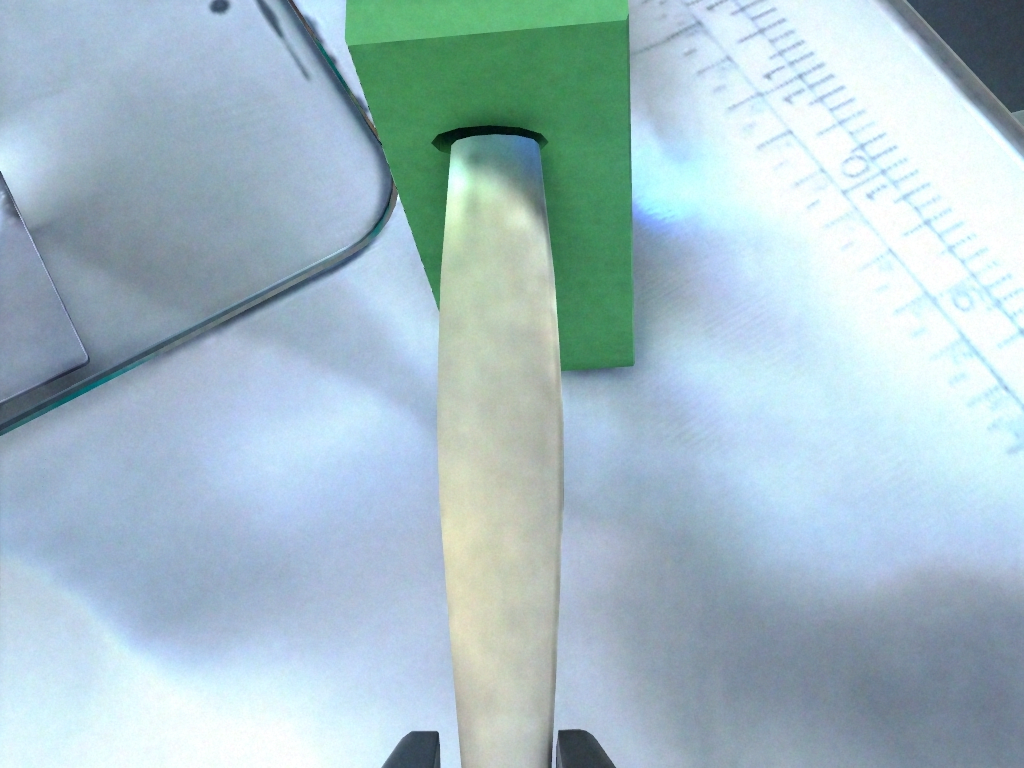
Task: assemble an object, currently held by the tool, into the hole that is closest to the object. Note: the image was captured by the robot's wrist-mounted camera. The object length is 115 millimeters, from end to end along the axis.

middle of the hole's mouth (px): [489, 142]
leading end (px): [495, 144]
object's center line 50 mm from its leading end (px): [502, 572]
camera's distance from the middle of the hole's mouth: 14.1 cm
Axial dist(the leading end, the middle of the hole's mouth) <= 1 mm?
no
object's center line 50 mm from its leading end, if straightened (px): [506, 572]
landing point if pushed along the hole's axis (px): [494, 125]
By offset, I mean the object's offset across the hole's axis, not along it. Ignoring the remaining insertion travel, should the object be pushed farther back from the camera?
Yes.
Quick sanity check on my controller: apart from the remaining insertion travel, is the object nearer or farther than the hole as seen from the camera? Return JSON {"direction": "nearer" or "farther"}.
{"direction": "nearer"}
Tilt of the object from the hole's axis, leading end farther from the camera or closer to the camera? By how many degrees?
closer, 0.1 degrees
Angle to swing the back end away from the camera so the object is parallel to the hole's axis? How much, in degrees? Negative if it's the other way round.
-0.1
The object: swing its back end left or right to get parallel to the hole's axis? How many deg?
right, 0.4 degrees
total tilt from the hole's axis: 0.4 degrees
